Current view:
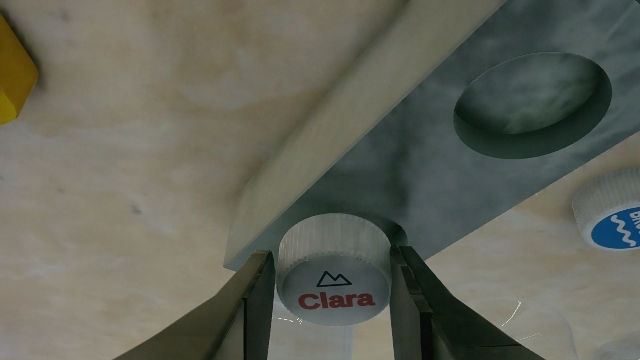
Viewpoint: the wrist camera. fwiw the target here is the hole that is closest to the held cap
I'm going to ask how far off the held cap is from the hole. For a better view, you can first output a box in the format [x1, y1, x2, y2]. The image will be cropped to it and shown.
[210, 110, 450, 350]
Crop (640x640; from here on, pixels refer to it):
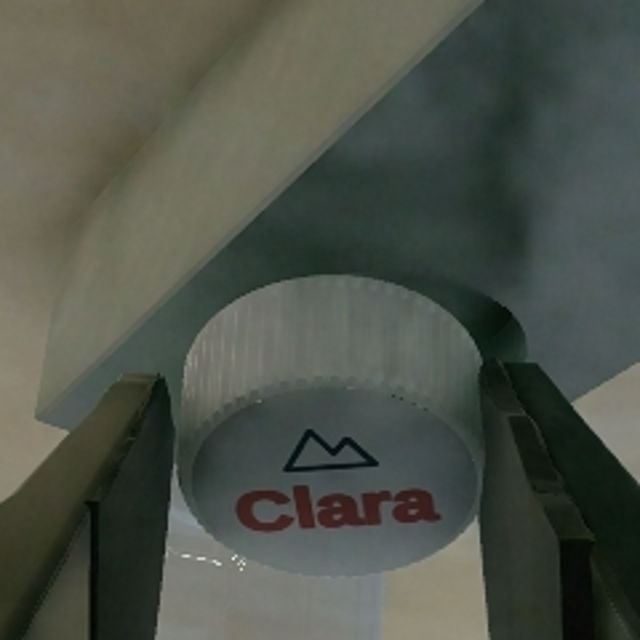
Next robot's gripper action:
Swing the held cap's tail end 14° to the far side, pivoting on its leading end. Shift the held cap 4.9 mm right and 5.5 mm to the far side. Then push it straight in.
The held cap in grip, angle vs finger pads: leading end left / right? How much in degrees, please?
0°
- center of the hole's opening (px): (381, 352)
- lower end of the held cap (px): (334, 386)
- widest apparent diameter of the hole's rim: 290 px
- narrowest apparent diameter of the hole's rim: 151 px
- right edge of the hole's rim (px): (526, 355)
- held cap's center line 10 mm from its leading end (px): (333, 462)
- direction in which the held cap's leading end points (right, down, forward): [0.02, -0.62, 0.78]
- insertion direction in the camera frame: [0.04, -0.79, 0.61]
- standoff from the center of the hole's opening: 7.5 mm
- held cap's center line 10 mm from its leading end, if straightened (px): (331, 476)
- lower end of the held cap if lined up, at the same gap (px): (380, 414)
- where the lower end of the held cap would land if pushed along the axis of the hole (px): (335, 324)
